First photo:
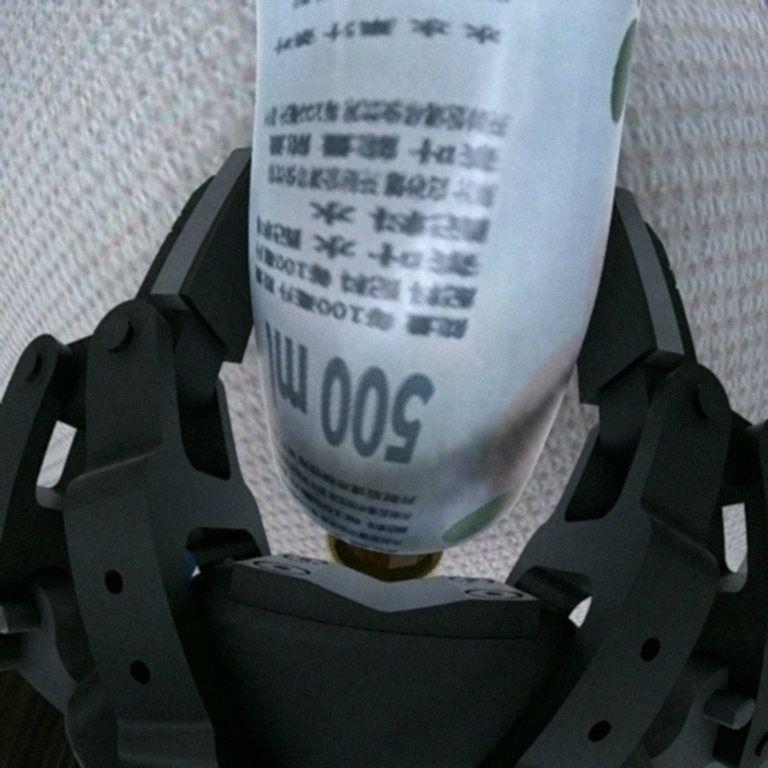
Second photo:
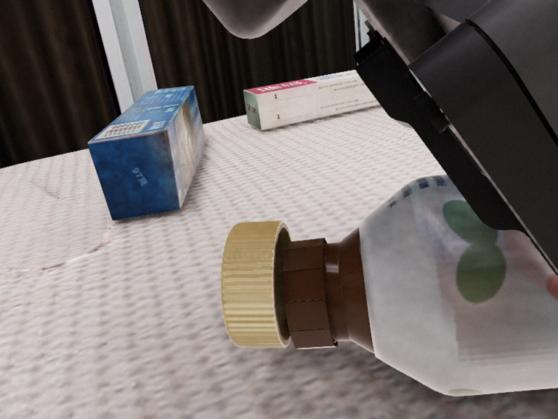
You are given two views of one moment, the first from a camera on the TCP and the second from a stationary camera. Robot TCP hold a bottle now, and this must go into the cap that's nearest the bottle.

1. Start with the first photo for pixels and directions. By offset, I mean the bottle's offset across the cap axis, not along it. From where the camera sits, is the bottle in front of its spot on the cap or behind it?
behind
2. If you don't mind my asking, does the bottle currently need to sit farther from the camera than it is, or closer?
closer
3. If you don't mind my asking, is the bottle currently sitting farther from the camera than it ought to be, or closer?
farther
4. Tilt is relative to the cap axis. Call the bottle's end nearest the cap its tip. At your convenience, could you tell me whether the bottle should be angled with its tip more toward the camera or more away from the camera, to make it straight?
Toward
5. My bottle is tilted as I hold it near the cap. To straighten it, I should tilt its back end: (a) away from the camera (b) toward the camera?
a
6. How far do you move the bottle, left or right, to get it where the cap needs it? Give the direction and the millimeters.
1 mm left
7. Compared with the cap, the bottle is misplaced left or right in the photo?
Right
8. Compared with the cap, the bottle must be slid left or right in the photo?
Left
